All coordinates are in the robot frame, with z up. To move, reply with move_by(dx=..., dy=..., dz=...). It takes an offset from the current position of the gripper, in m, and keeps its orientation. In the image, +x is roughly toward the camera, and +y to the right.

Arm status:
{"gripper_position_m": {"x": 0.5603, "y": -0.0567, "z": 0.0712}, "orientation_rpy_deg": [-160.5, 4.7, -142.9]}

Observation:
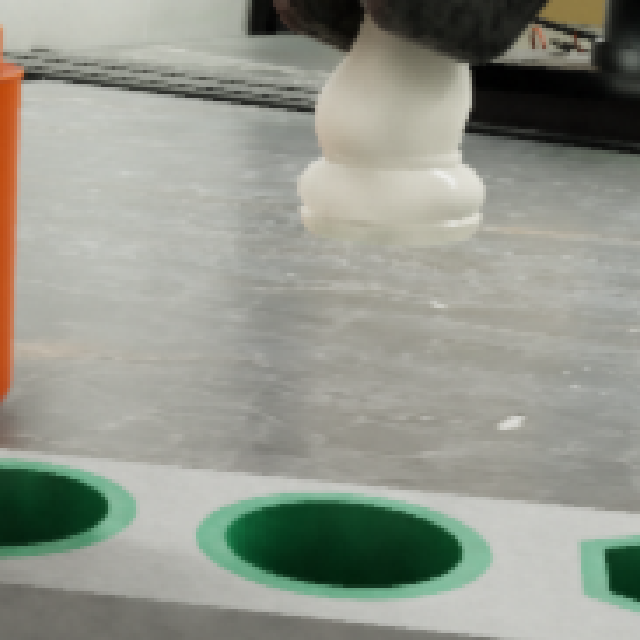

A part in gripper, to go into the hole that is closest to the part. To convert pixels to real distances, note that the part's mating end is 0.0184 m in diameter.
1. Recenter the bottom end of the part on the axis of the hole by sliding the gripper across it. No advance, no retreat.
move_by(dx=0.0055, dy=-0.0021, dz=0.0000)
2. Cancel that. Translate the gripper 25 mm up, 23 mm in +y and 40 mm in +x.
move_by(dx=0.0400, dy=0.0230, dz=0.0250)
